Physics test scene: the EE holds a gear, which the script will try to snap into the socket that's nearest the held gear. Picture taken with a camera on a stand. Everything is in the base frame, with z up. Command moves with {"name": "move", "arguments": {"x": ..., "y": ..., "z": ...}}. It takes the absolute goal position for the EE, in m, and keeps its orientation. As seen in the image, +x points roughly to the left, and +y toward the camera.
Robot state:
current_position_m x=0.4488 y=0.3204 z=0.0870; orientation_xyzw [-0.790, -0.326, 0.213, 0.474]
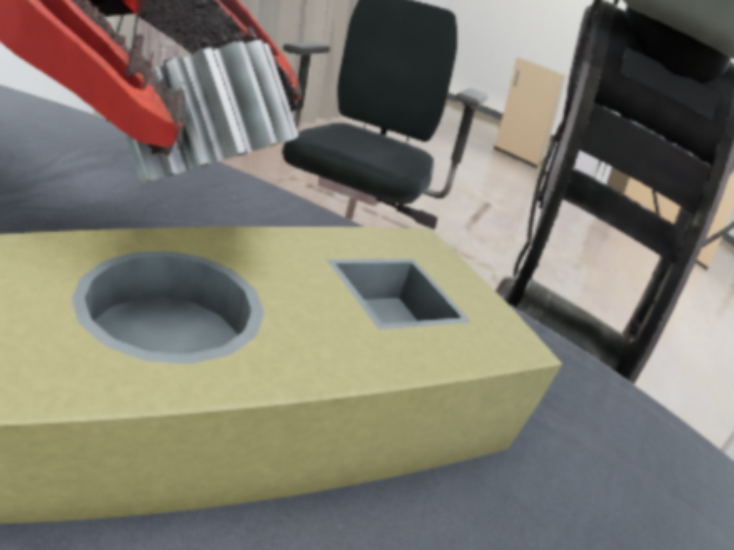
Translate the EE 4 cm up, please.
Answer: {"name": "move", "arguments": {"x": 0.4488, "y": 0.3204, "z": 0.1270}}
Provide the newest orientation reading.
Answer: [-0.790, -0.326, 0.213, 0.474]
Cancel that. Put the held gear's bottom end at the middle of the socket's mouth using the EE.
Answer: {"name": "move", "arguments": {"x": 0.4594, "y": 0.3327, "z": 0.0506}}
